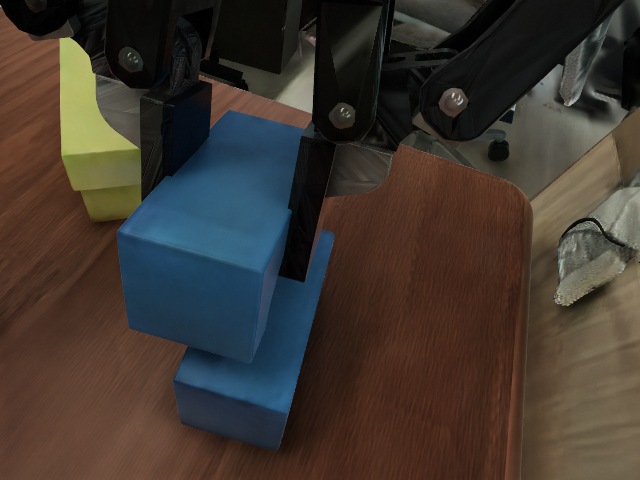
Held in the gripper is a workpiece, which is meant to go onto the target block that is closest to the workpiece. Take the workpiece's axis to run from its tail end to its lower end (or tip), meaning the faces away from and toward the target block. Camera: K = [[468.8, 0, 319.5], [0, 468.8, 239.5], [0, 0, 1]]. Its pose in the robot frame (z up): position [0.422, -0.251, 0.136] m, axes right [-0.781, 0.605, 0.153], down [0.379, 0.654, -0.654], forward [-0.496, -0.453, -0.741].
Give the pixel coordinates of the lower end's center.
(235, 262)
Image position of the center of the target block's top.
(266, 295)
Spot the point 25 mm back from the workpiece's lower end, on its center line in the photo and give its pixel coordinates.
(241, 186)
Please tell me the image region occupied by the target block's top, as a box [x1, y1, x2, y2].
[169, 208, 337, 415]
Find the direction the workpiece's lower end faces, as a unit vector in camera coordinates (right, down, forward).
[-0.17, 0.76, 0.63]
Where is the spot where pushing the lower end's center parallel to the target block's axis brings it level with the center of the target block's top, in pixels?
(234, 273)
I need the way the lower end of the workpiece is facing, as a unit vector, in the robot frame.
[0.11, 0.11, -0.99]
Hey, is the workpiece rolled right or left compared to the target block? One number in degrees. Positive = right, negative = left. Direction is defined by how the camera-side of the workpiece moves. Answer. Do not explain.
-1
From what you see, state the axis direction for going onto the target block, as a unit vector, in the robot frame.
[0.00, 0.00, -1.00]
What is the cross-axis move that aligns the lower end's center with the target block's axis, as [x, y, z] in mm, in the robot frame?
[-3.4, 10.8, 0.0]
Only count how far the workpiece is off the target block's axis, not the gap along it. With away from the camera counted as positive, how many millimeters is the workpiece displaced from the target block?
6.8 mm
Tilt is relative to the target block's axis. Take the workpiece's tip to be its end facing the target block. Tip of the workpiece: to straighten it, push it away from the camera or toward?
Away
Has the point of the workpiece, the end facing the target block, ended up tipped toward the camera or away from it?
Toward the camera
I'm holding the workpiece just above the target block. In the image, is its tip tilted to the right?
No
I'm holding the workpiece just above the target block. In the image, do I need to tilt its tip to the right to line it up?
Yes
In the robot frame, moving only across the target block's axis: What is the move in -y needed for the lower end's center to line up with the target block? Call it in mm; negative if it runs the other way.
-10.8
